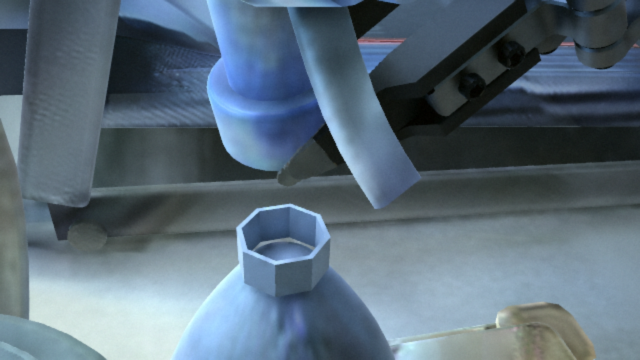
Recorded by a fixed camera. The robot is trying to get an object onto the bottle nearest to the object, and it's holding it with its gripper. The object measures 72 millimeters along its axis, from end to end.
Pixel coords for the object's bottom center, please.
(286, 124)

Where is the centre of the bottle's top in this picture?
(283, 232)

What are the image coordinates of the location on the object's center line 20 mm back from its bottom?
(273, 55)

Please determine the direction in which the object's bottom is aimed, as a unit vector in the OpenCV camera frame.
[0.10, 0.69, 0.72]

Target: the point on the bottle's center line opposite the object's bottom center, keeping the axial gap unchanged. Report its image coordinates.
(282, 118)

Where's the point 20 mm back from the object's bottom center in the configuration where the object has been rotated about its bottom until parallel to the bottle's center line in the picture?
(286, 46)

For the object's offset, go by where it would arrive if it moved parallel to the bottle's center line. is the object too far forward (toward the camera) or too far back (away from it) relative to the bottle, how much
too far forward, 3 mm

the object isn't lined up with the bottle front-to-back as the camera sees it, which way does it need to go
back, away from the camera

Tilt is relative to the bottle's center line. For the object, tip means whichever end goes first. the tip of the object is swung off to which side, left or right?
right

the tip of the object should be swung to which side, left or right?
left

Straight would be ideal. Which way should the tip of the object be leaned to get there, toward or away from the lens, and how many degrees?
Toward the lens, 11°
